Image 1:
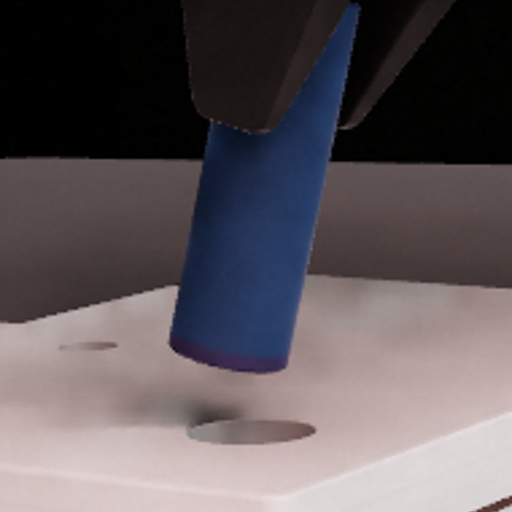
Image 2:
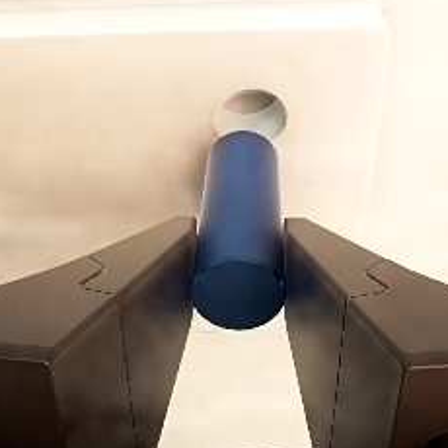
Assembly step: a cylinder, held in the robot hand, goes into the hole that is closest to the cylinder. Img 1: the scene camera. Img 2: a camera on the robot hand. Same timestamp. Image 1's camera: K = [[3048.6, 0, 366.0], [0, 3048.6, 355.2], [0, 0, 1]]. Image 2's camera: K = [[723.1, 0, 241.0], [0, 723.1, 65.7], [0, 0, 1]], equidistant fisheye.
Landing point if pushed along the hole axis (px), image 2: [240, 137]

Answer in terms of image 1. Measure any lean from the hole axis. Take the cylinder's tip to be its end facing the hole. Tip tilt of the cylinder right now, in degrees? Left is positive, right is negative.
+13°
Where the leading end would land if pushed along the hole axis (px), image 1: [229, 424]
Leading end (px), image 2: [243, 161]
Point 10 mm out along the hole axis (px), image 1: [249, 355]
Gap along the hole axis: 9.1 mm

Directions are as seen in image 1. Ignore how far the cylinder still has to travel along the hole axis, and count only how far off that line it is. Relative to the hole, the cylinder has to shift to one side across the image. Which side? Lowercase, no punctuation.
right
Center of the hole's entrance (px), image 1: [251, 431]
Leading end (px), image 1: [227, 357]
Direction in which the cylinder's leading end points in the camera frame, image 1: [-0.20, 0.96, 0.21]
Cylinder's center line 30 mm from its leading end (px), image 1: [271, 135]

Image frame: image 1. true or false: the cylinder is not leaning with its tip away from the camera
false
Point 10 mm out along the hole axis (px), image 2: [254, 146]

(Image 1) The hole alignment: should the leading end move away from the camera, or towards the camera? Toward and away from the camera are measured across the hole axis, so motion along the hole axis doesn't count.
Towards

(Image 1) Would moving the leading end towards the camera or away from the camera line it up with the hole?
Towards
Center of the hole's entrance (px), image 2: [251, 119]
